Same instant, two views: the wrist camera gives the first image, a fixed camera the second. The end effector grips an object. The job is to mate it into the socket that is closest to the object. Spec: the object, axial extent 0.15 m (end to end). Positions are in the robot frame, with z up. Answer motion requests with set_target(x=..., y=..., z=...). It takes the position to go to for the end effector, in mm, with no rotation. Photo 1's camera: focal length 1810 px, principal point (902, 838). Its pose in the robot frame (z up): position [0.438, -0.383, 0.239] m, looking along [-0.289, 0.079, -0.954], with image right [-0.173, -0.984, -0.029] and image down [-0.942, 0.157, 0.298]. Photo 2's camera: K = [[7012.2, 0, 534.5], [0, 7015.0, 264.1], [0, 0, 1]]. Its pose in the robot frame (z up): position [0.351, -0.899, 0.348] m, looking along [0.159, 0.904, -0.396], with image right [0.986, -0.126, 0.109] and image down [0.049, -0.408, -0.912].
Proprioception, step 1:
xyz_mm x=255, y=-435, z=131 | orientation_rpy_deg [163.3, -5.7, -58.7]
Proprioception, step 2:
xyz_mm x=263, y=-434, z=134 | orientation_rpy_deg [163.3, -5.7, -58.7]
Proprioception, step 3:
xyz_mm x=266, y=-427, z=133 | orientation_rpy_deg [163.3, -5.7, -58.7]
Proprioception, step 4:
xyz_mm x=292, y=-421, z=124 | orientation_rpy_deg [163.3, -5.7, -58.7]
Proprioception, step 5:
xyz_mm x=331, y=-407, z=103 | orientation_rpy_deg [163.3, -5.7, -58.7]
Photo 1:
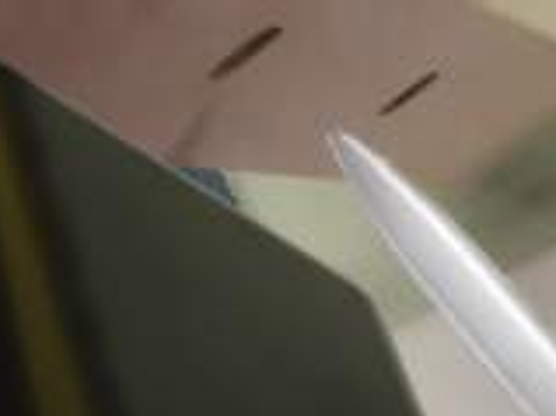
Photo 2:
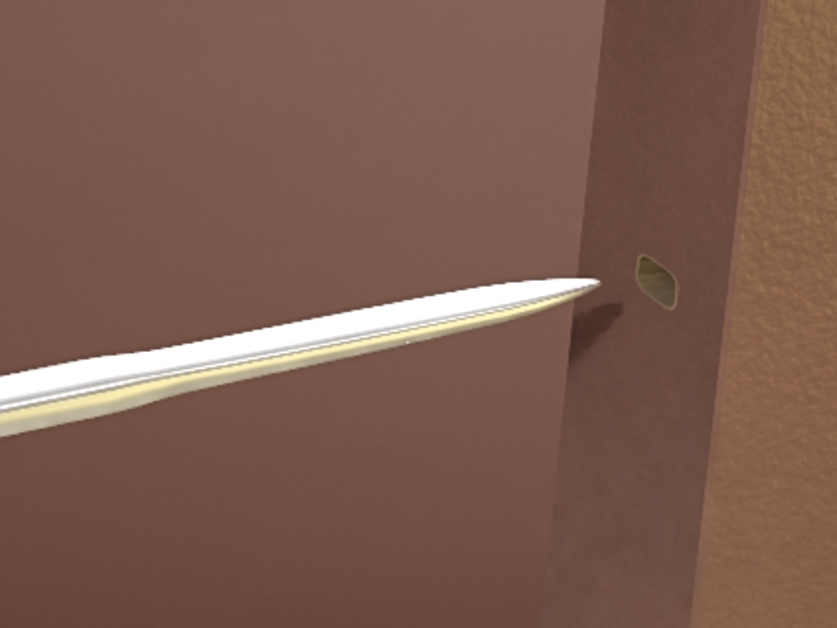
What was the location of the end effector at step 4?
x=292, y=-421, z=124

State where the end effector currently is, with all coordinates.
x=331, y=-407, z=103

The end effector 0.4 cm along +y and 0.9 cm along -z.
set_target(x=331, y=-403, z=94)
